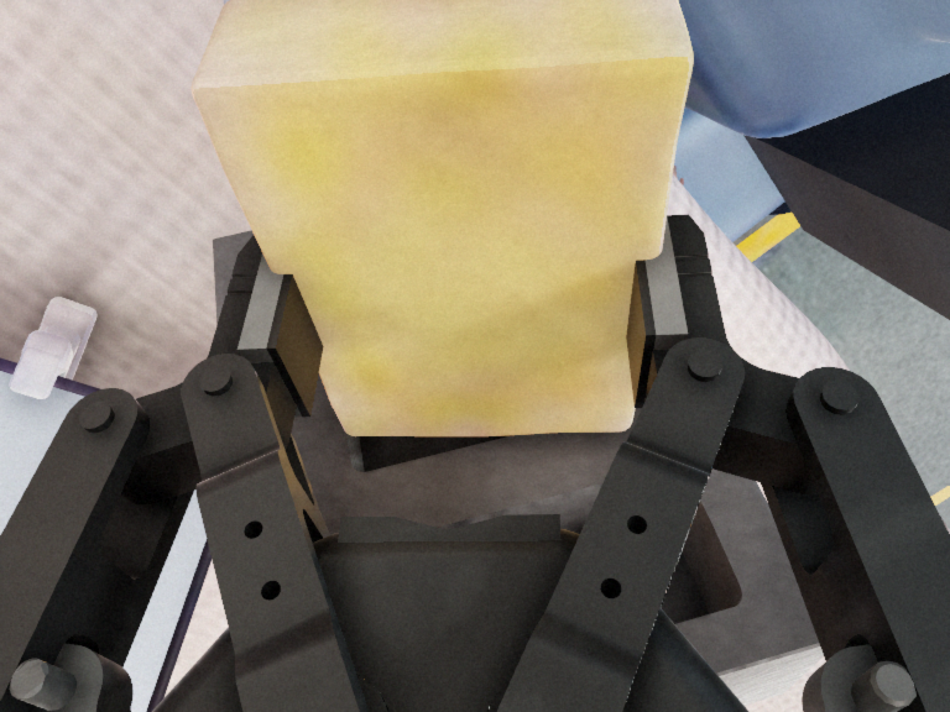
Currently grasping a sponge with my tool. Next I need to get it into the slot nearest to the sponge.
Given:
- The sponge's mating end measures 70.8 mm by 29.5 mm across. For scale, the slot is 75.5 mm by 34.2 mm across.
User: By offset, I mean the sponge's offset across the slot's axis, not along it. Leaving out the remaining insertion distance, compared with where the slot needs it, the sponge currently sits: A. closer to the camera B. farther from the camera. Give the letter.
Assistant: A
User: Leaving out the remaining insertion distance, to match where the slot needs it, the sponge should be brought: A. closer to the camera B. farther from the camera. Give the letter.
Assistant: B
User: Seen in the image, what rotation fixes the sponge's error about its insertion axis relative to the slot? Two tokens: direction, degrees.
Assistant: anticlockwise 16
